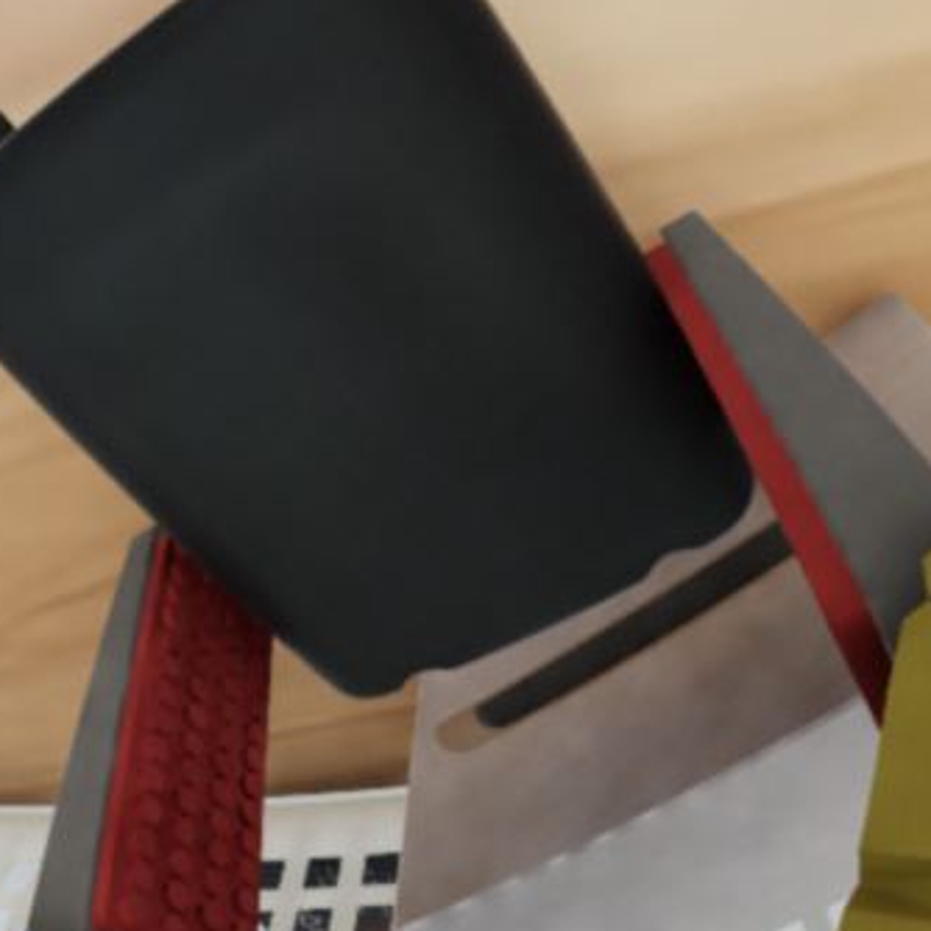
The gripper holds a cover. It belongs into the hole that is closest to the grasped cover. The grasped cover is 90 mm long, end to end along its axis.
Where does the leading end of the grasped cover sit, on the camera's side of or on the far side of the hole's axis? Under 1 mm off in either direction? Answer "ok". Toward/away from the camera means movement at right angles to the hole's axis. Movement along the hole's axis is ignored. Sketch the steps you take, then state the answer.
Leading end at [550, 617], hole at [659, 617]
Gap along the axis ≈ 14.3 mm
Pushed straight in, it lands at [612, 680]
Its miss has a component of 13.3 px towards the camera
Scale that way ≈ 4.05 px/mm
Offset = 13.3 / 4.05 = 3.3 mm
So: Camera's side

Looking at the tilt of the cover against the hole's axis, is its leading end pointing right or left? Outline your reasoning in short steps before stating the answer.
Leading end at [550, 617]
50 mm back along its center line: [322, 339]
If it were straight, that would be at [283, 344]
The difference has a component of 34.6 px right
At about 9.05 px/mm, that's 34.6 / 9.05 = 3.8 mm
Its rear end leans asin(3.8 / 50) = 4° that way, so its leading end points left
So: Left

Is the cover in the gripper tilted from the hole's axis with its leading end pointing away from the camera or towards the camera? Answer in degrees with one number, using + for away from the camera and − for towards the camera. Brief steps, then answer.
If it were straight, the cover would be seen about 60° from end-on
It's seen about 49° from end-on
Its rear end leans 60 - 49 = 11° towards the camera, so its leading end points away from the camera
So: 11

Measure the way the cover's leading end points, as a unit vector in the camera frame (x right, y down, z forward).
[0.54, 0.67, 0.51]

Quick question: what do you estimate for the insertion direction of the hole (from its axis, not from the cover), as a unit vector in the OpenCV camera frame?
[0.65, 0.68, 0.34]

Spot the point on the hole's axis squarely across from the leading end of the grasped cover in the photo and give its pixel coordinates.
[601, 552]
